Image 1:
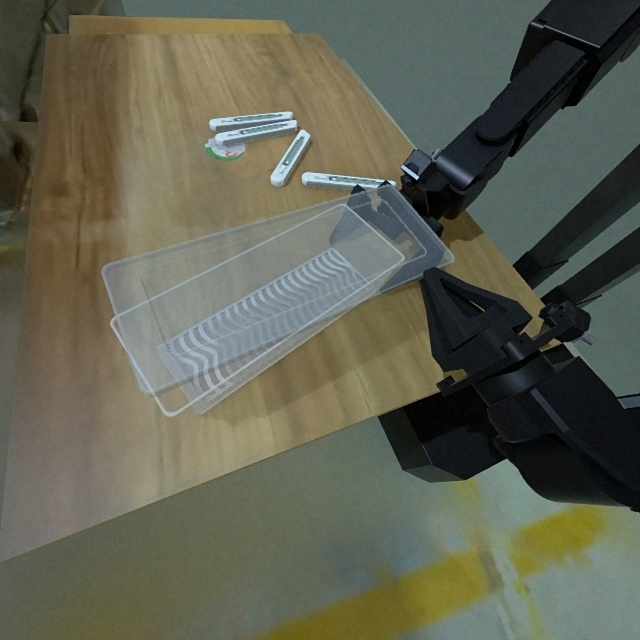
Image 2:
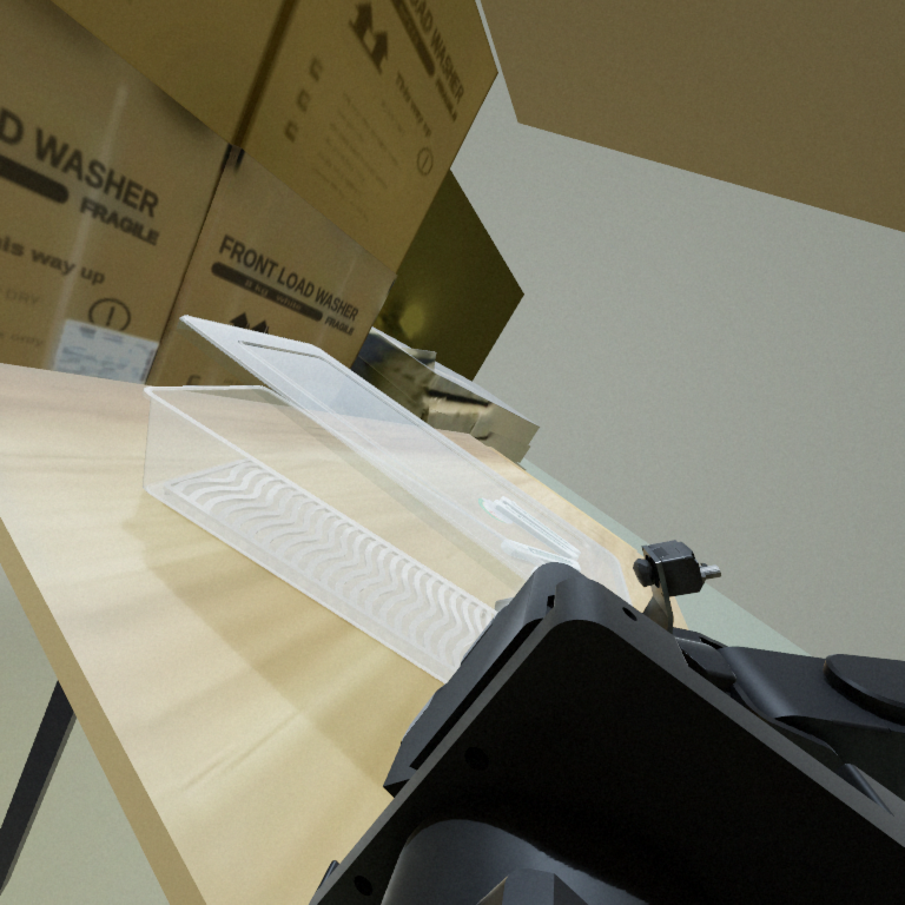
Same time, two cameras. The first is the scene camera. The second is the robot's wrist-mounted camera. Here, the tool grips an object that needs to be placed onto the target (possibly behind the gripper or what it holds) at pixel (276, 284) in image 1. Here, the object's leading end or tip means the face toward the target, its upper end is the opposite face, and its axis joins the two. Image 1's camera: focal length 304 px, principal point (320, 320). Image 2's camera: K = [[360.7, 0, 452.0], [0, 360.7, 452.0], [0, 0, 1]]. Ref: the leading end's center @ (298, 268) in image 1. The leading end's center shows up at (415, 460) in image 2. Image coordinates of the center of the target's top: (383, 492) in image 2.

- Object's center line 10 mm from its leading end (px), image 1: (299, 261)
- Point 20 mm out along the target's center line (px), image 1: (276, 272)
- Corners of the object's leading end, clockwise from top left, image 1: (103, 272), (389, 189), (453, 265), (146, 401)
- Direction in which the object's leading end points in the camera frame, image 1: [-0.15, 0.46, 0.88]
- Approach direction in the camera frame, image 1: [-0.11, 0.49, 0.86]
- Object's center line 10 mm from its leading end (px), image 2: (423, 447)
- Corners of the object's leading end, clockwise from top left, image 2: (169, 326), (310, 354), (611, 567), (639, 688)
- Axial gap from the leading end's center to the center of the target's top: 38.2 mm
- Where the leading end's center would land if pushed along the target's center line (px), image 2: (386, 509)
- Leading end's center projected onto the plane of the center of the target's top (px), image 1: (296, 292)
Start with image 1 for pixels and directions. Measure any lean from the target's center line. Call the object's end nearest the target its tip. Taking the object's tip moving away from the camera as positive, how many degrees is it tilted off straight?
2°
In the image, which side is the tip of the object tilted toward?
Left
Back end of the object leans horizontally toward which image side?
Right
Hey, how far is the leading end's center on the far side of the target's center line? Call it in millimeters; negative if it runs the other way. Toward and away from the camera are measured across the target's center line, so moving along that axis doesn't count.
-8.5
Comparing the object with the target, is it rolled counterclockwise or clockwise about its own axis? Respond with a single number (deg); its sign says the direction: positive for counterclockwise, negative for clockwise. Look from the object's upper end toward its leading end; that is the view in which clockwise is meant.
-10
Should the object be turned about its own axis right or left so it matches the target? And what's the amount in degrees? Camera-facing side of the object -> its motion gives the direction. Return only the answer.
Right, 10°
